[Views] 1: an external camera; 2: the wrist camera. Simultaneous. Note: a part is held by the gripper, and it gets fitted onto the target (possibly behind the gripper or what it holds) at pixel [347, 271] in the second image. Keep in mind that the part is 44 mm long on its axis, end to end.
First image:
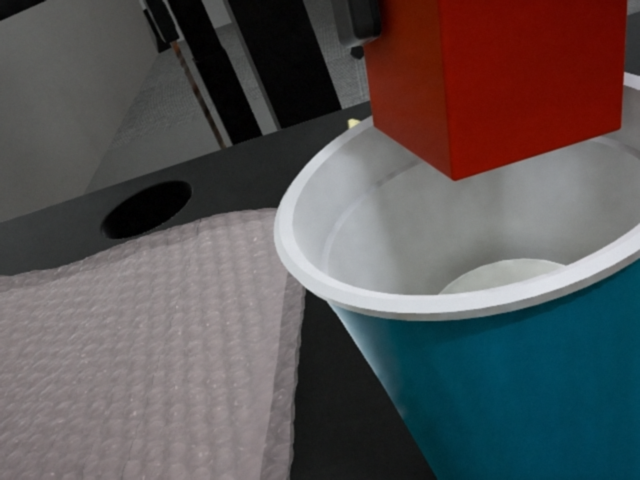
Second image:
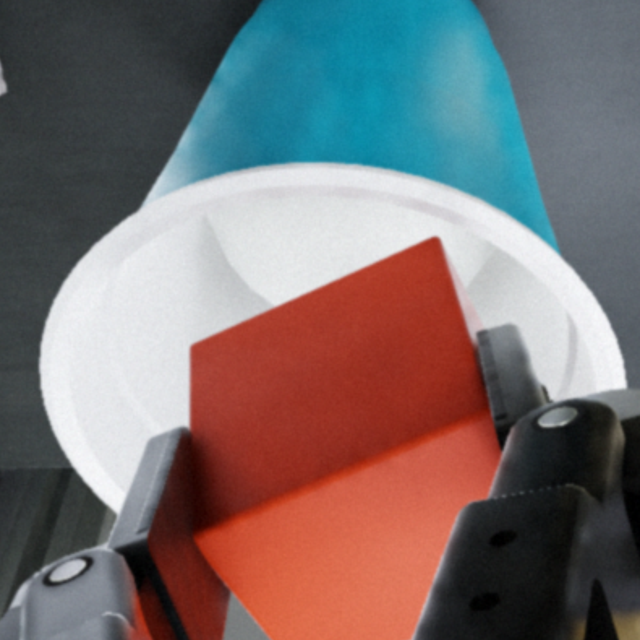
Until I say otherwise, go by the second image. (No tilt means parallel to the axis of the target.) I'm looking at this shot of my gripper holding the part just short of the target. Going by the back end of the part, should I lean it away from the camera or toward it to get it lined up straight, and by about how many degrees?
Away from the camera, 6°

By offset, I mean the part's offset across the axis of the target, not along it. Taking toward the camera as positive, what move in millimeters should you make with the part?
-9.9 mm

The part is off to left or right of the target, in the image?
Right

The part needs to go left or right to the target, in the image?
Left

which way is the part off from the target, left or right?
right

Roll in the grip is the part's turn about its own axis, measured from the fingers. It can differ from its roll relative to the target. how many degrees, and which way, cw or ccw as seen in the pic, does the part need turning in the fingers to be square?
7° cw

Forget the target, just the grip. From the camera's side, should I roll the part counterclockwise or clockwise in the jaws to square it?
clockwise

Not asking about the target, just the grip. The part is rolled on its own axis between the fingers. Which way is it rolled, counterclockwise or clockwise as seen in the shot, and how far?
Counterclockwise, 7°

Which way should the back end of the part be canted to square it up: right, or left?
It should be canted left.

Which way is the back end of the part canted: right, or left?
It's canted right.
